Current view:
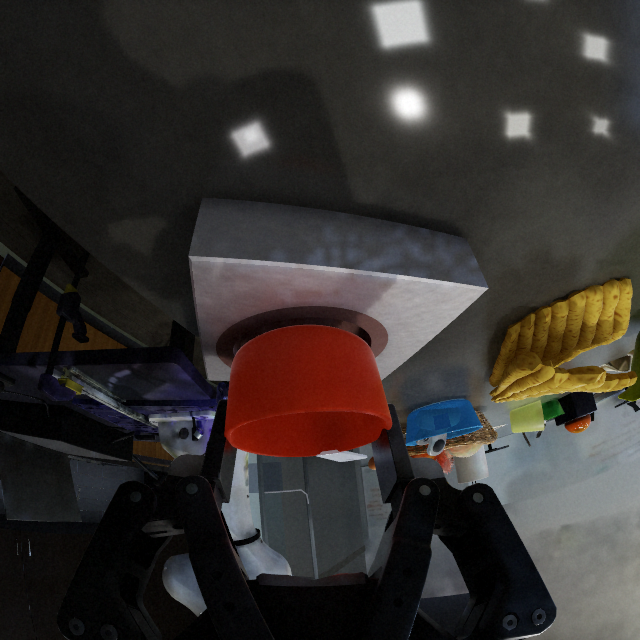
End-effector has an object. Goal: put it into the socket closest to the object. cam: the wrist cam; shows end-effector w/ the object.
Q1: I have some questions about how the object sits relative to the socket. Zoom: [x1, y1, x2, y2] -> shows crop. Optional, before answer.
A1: [180, 190, 500, 510]
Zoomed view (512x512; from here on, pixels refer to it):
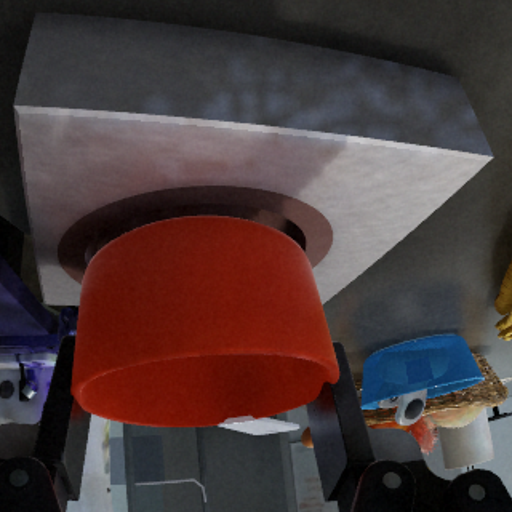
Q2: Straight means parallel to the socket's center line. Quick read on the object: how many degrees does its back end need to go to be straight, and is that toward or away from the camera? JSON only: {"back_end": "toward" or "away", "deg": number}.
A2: {"back_end": "away", "deg": 8}
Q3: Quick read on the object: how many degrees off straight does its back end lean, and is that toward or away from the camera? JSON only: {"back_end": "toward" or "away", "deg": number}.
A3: {"back_end": "toward", "deg": 8}
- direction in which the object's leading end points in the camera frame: [-0.10, -0.79, 0.60]
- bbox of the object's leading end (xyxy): [90, 210, 302, 319]
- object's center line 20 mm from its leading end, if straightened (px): (202, 349)
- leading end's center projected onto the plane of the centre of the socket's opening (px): (194, 248)
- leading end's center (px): (196, 275)
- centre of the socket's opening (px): (196, 259)
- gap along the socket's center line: 7.8 mm
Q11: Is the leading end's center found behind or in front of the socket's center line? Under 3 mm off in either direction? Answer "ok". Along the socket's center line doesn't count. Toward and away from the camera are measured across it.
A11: in front
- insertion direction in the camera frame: [-0.09, -0.87, 0.49]
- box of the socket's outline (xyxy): [85, 203, 305, 297]
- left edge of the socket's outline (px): (87, 266)
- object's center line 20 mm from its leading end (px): (202, 346)
